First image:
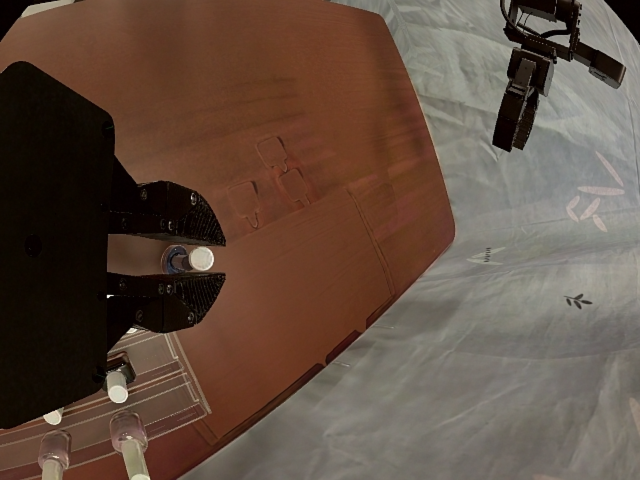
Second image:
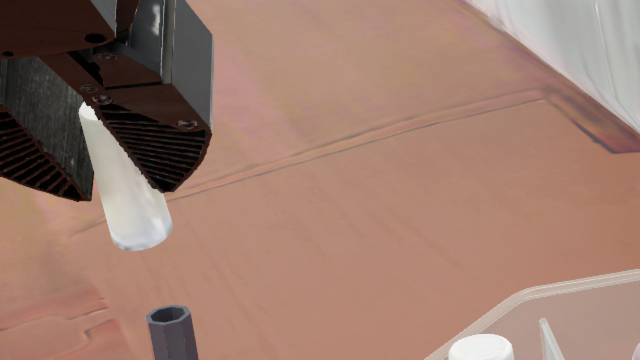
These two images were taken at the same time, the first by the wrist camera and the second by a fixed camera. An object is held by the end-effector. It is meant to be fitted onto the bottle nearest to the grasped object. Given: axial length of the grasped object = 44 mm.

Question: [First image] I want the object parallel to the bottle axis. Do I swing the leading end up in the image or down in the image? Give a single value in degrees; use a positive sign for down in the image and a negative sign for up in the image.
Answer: -0.8
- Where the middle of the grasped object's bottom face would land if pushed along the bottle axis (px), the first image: [191, 258]
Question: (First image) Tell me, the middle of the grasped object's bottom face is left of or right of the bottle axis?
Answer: Right
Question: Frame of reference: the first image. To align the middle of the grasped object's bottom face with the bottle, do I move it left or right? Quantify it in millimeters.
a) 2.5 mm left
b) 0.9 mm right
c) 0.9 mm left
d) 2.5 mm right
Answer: a
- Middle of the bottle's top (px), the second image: [167, 314]
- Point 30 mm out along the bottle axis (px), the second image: [150, 216]
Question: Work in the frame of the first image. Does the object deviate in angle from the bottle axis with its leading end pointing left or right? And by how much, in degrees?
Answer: Right, 14.9°
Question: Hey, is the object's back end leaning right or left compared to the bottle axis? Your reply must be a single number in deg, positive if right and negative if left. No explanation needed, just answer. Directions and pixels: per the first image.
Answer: -14.9
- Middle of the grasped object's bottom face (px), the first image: [200, 259]
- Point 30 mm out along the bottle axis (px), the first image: [198, 264]
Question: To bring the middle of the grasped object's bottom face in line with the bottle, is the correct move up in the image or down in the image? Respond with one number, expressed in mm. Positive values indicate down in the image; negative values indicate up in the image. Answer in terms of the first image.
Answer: 3.9
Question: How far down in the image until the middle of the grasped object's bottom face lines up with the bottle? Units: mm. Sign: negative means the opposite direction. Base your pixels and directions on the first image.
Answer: 3.9
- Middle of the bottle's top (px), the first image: [188, 263]
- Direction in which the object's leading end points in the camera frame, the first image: [-0.42, 0.06, 0.91]
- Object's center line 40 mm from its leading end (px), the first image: [201, 259]
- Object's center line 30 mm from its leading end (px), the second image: [116, 145]
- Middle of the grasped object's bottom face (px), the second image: [142, 230]
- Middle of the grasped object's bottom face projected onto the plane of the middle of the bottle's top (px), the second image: [156, 311]
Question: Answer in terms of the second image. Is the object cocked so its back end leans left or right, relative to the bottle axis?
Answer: Left
